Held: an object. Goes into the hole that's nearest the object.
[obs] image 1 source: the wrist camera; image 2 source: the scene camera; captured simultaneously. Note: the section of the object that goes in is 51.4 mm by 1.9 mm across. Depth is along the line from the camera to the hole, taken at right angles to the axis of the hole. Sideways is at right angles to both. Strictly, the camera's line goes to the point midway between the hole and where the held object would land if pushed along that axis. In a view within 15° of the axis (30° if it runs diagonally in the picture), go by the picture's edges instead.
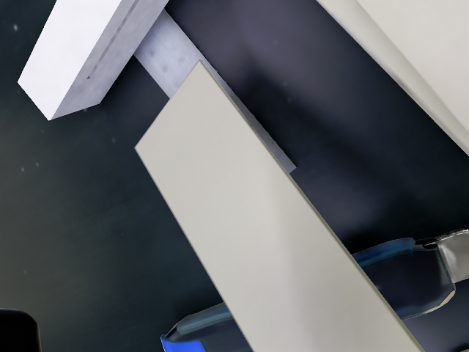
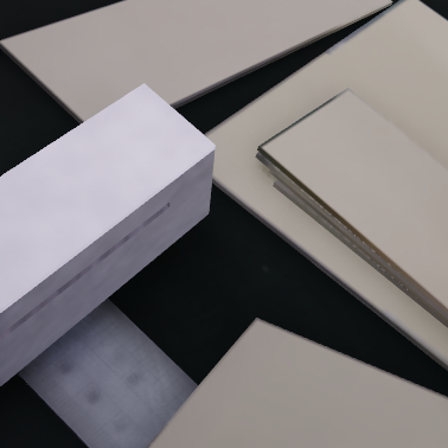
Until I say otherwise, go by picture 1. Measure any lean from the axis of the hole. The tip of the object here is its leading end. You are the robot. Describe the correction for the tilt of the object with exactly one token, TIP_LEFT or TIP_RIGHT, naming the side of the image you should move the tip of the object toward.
TIP_LEFT
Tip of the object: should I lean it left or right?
Left.
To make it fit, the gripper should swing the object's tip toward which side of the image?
Left
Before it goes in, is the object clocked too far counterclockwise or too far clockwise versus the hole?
clockwise
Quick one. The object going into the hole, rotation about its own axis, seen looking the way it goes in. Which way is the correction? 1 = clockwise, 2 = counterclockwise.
2
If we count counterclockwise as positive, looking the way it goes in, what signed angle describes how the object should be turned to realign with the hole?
11°
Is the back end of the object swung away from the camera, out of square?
No
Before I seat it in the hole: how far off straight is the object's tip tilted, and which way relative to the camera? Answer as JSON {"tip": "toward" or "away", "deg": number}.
{"tip": "away", "deg": 24}
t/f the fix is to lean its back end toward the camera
false
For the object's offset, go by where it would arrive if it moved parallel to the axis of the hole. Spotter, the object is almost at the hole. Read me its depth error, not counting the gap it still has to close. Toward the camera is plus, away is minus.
-3 mm
